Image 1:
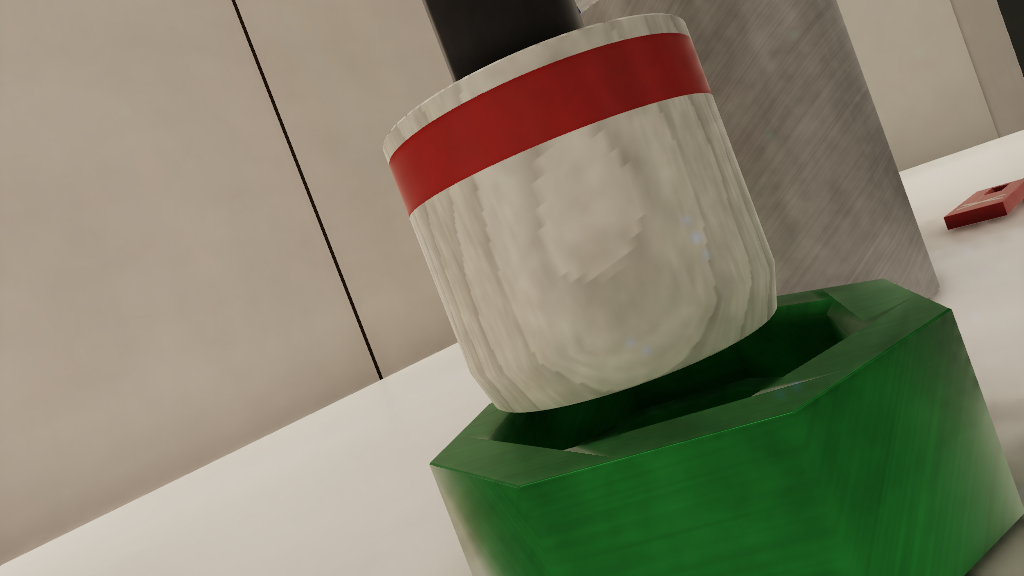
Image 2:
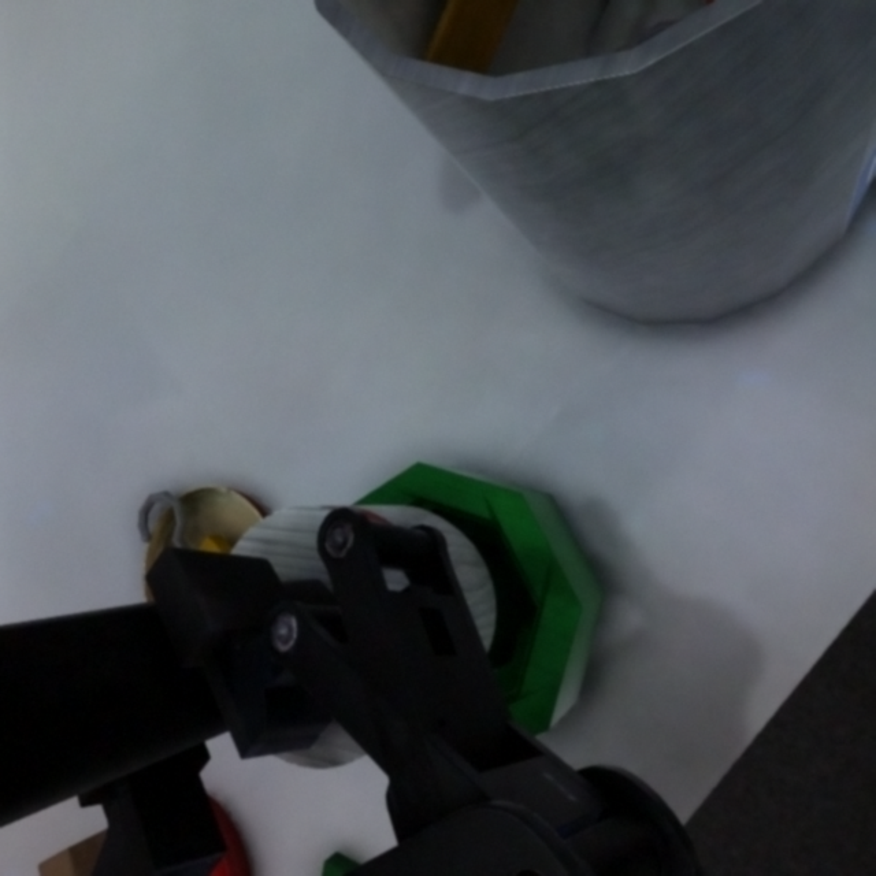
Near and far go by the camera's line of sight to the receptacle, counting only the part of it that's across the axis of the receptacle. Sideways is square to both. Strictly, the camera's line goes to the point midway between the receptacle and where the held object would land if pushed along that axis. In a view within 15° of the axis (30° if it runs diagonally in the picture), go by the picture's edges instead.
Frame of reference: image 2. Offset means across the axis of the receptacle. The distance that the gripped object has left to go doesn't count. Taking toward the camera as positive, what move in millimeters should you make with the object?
3.0 mm

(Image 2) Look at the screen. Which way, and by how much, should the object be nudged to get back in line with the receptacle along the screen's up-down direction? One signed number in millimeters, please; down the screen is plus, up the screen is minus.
+3.7 mm

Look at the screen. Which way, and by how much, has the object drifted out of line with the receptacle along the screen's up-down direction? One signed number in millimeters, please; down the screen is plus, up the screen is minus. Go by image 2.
-3.7 mm

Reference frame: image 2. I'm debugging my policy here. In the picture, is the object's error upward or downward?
Upward
